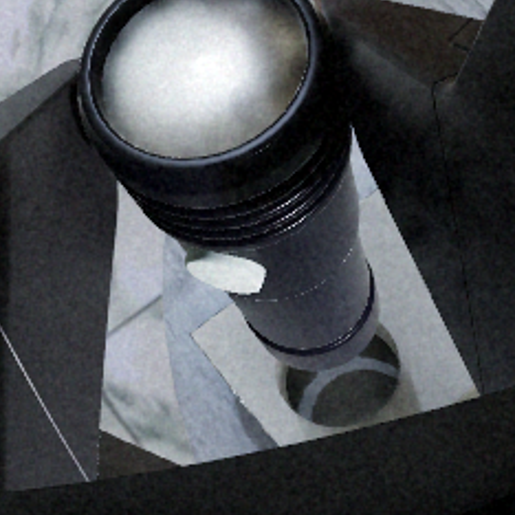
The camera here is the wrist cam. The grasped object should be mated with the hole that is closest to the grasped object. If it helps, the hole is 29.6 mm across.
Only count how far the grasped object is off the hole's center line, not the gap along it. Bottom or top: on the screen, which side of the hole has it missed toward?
top
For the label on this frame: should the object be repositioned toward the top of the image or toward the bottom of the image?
Bottom
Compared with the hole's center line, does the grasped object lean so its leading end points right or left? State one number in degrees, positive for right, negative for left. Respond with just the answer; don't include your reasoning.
+1
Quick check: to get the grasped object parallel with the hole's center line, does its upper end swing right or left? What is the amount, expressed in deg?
1° right
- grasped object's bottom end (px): (316, 310)
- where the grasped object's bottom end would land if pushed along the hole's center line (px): (326, 333)
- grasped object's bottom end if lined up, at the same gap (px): (327, 346)
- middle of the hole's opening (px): (336, 366)
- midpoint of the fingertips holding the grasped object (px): (202, 69)
